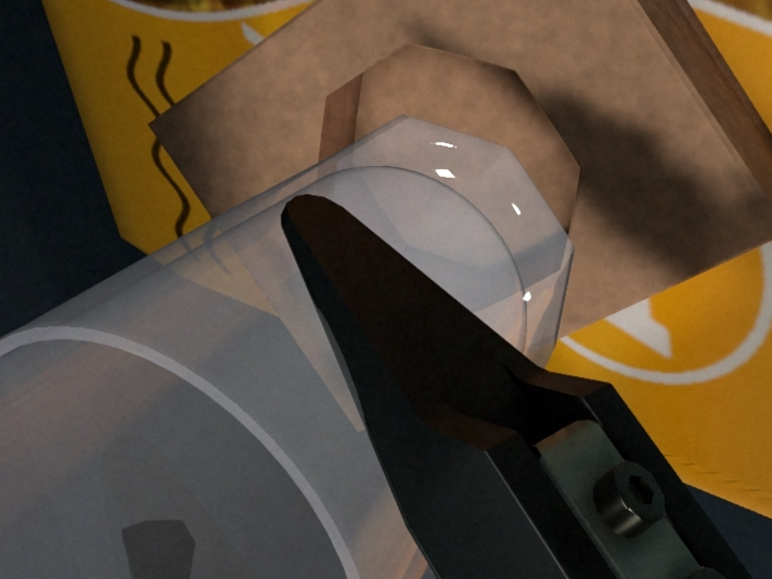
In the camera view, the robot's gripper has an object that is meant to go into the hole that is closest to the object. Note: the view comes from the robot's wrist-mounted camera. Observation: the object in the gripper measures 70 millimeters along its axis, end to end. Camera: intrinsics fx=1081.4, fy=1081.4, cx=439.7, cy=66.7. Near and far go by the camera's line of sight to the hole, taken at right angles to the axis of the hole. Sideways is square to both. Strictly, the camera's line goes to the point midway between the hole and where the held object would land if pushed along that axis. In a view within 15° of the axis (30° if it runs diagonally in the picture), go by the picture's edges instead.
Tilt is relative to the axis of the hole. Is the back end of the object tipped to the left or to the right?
left
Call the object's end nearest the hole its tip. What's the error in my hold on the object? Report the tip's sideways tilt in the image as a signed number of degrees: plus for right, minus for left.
2°
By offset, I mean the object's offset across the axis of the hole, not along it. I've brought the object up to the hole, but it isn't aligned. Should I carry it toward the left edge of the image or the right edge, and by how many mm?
The left edge, 7.0 mm
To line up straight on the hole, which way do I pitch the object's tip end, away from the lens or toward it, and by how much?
Away from the lens, 4°
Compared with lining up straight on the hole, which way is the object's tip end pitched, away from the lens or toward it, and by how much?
Toward the lens, 4°
